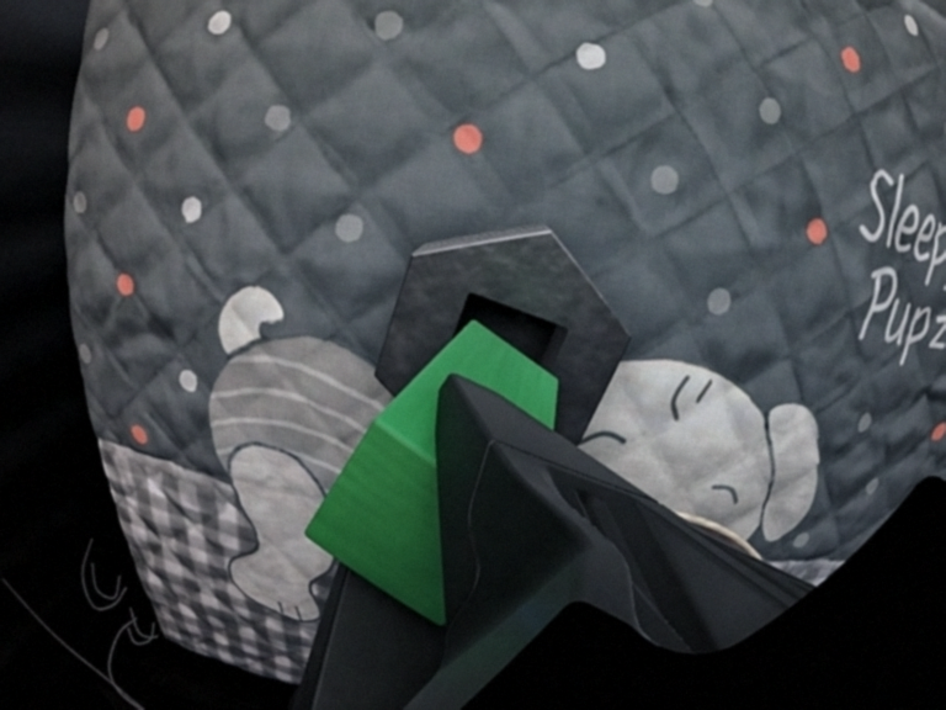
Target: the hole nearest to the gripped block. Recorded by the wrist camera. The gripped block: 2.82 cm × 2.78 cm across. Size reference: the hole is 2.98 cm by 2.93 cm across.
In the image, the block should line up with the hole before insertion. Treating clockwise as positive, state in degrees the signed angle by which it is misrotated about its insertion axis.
+14°
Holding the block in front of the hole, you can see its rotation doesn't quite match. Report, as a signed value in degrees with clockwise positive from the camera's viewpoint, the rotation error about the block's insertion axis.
+14 degrees
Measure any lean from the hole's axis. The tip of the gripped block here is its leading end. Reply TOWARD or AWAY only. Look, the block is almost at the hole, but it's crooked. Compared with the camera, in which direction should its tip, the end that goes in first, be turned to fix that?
TOWARD
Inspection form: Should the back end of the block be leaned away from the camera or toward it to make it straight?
The back end should be leaned 4° away from the camera.
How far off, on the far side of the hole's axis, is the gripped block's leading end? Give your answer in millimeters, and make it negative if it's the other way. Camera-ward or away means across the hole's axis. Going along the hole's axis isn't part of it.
6.2
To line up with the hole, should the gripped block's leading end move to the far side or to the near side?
Near side
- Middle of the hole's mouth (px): (501, 357)
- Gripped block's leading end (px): (487, 388)
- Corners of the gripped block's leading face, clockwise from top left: (473, 317), (559, 379), (500, 453), (419, 396)
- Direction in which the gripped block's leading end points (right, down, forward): [0.20, -0.27, 0.94]
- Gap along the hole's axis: 8.2 mm
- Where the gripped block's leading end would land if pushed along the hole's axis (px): (488, 376)
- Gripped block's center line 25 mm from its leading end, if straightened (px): (484, 432)
